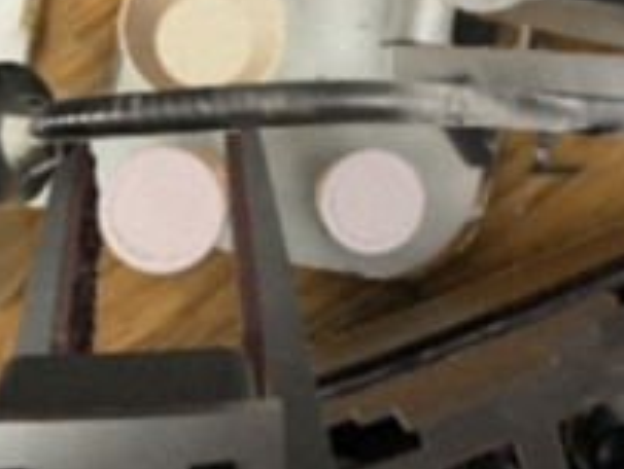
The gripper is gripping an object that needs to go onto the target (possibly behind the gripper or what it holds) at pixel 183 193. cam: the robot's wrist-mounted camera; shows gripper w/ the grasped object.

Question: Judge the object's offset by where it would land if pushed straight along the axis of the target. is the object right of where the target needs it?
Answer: no

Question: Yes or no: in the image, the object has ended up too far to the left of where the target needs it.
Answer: Yes

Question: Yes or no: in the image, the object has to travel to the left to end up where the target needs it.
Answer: No

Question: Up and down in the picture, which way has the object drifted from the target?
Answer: Down

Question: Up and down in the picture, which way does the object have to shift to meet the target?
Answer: Up

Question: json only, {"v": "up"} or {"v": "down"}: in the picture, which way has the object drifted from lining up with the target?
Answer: {"v": "down"}
